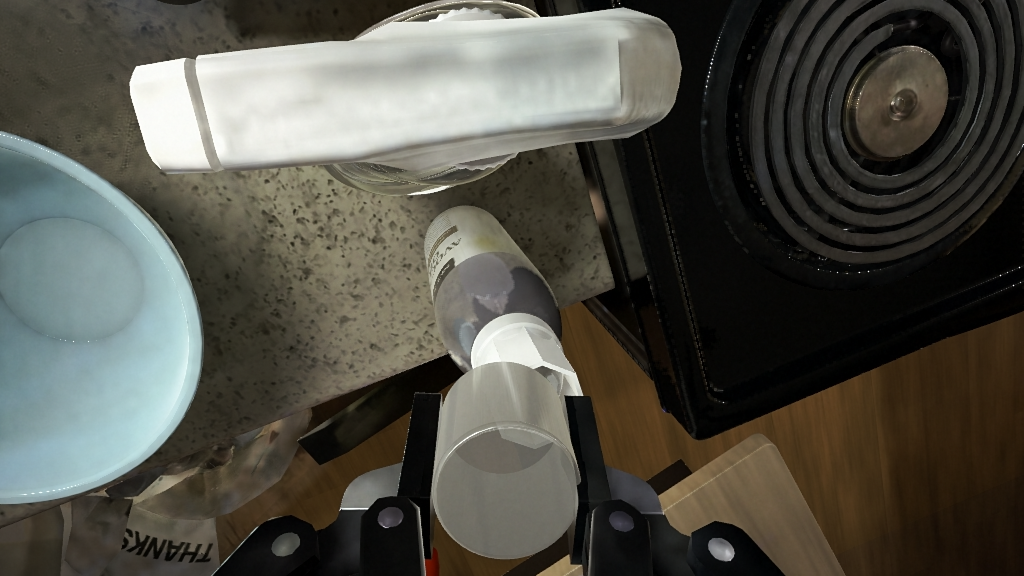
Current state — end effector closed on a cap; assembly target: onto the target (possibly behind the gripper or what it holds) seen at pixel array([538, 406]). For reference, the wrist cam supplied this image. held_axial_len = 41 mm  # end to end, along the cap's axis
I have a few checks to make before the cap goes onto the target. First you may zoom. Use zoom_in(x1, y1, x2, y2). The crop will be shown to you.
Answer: zoom_in(300, 256, 620, 576)
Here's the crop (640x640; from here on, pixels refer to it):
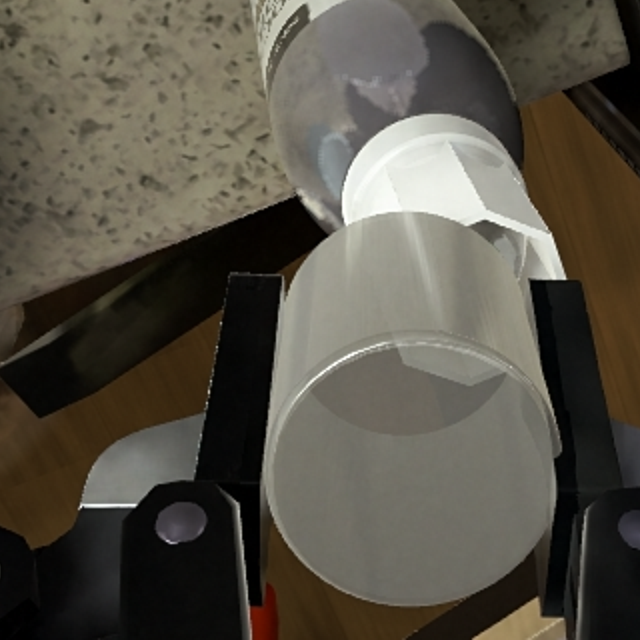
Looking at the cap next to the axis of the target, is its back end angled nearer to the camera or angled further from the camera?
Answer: Nearer
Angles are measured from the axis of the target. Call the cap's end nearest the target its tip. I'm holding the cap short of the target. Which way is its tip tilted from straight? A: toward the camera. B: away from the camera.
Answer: B
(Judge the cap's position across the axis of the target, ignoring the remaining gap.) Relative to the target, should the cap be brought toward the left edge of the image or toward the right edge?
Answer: It should be brought toward the right edge.
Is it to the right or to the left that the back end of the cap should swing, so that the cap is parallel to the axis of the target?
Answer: Right
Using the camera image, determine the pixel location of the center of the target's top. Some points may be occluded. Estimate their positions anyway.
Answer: (477, 300)
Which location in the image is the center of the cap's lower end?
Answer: (404, 328)
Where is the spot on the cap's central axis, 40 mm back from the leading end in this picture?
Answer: (412, 472)
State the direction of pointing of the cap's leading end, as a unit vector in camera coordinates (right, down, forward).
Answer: [-0.04, -0.18, 0.98]
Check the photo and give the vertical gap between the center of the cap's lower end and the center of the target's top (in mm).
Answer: 5.4 mm
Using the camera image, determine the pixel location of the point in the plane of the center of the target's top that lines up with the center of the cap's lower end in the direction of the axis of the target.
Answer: (398, 309)
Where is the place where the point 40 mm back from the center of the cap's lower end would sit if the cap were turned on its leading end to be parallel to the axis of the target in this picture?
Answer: (463, 512)
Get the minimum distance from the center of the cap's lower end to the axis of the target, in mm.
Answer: 12.2 mm
